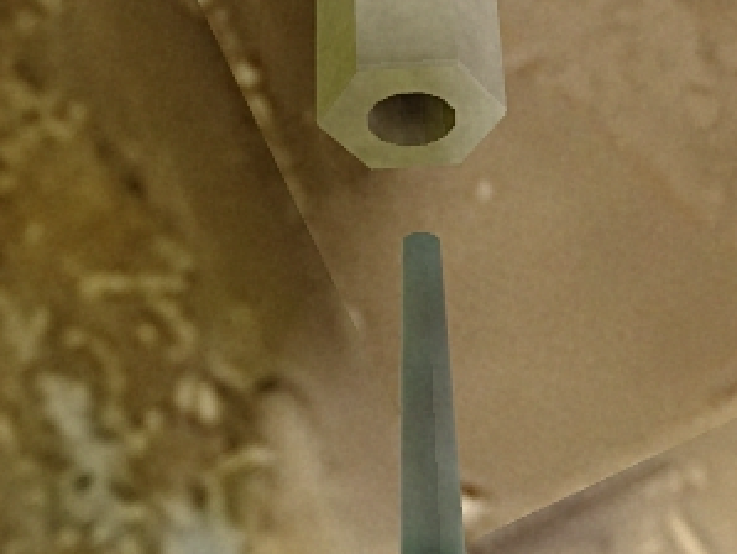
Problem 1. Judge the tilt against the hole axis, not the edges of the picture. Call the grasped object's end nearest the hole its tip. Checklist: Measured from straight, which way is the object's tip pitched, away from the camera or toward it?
The tip is pitched 2° away from the camera.
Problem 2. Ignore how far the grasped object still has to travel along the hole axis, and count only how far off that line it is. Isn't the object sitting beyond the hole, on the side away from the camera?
Yes
